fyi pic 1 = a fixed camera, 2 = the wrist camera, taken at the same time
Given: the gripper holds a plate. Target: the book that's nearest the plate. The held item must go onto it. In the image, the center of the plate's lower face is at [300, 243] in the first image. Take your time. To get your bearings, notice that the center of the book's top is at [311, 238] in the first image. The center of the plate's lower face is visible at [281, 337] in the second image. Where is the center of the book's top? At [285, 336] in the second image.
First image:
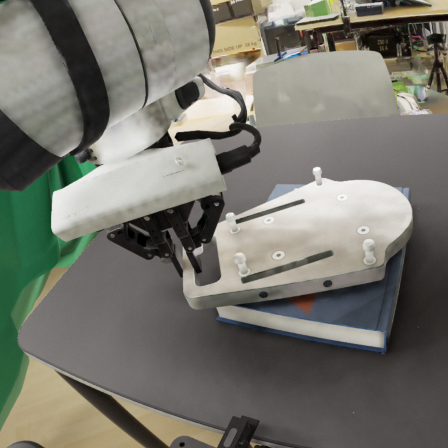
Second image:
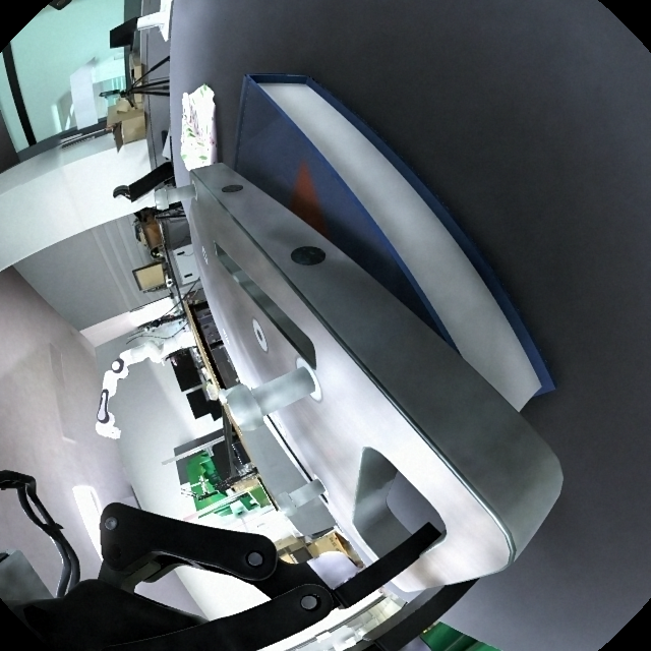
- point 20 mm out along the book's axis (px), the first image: [308, 226]
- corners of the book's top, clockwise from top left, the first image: [276, 183], [394, 186], [364, 327], [204, 298]
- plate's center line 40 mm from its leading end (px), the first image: [294, 217]
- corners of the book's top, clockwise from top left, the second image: [254, 86], [508, 460], [308, 458], [232, 304]
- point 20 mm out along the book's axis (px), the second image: [257, 347]
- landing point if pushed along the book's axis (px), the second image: [295, 331]
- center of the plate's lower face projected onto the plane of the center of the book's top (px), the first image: [301, 249]
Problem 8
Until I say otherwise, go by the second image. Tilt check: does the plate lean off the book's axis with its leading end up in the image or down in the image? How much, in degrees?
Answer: 0°
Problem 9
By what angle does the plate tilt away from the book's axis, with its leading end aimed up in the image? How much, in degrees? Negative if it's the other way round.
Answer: 0
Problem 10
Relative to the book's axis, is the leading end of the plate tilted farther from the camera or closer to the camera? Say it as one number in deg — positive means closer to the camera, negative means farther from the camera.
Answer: 1
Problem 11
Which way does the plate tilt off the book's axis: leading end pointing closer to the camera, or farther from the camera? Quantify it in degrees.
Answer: closer, 1°
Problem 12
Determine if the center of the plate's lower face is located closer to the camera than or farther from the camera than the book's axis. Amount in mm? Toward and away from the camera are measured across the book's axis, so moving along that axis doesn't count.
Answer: closer, 21.8 mm
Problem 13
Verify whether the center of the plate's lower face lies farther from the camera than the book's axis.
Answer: no
